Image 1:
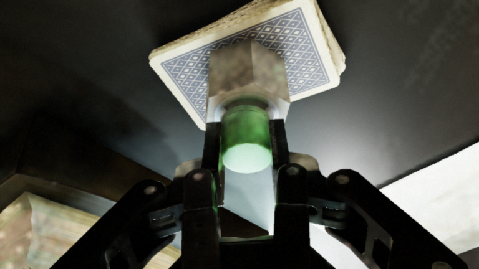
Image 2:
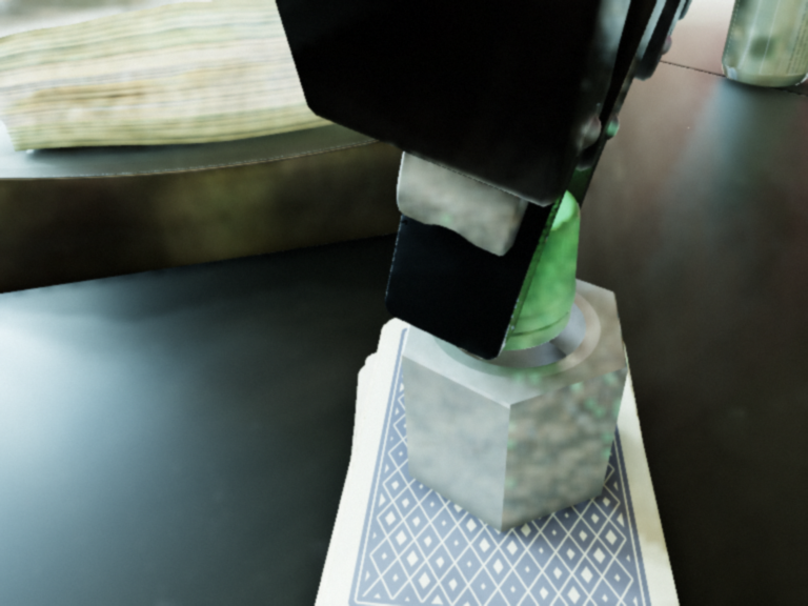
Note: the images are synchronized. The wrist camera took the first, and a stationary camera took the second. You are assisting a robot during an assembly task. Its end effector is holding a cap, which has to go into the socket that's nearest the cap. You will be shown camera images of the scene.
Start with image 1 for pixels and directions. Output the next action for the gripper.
Move the cap 0.1 cm to the right and 0.2 cm toward the viewer. Then push it straight in.
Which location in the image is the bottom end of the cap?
(245, 122)
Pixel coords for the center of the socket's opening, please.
(246, 117)
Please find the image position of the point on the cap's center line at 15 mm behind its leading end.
(246, 146)
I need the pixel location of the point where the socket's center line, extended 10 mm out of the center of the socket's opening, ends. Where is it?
(247, 131)
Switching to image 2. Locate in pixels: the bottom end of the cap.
(503, 309)
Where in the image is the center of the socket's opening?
(513, 320)
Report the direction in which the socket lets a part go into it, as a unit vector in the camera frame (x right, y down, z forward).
[0.04, 0.80, 0.59]
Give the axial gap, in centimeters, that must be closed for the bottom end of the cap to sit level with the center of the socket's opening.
0.1 cm
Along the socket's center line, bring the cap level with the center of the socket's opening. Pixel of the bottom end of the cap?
(502, 314)
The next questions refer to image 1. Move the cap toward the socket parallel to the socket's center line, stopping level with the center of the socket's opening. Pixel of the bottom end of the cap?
(245, 120)
